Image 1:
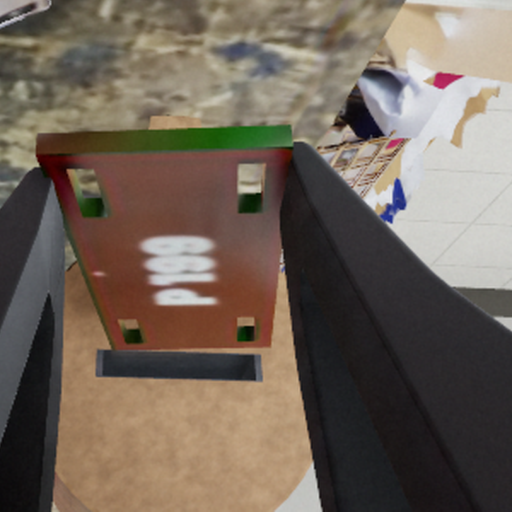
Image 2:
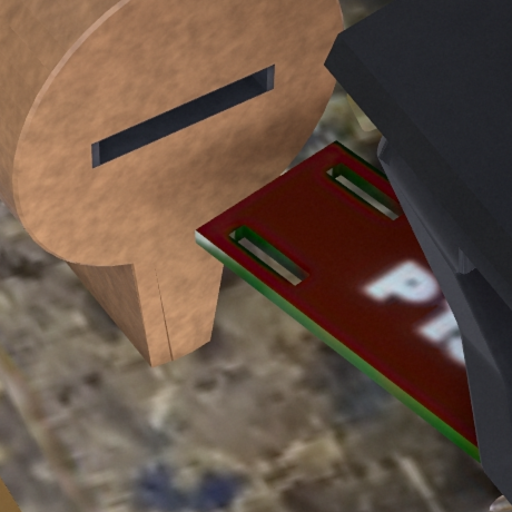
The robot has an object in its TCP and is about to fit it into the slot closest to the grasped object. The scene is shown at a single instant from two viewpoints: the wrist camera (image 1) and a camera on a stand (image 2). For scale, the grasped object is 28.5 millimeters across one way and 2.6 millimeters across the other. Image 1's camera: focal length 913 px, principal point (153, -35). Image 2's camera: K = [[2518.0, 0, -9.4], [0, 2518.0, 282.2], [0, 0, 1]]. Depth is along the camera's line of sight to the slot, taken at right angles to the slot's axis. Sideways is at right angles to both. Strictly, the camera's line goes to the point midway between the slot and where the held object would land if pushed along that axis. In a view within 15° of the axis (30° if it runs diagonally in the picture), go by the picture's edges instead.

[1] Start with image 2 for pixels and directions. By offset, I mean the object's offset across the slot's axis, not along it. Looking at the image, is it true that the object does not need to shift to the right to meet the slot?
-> Yes
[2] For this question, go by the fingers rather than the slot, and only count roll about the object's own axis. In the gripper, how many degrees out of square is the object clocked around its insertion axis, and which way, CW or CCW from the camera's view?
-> 2° CW
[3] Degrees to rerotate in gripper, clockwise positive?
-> -2°
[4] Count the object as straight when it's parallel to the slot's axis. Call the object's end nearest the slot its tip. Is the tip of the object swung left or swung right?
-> It's swung left.
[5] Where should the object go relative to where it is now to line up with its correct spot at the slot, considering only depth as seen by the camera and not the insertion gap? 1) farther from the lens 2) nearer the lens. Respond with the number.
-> 1
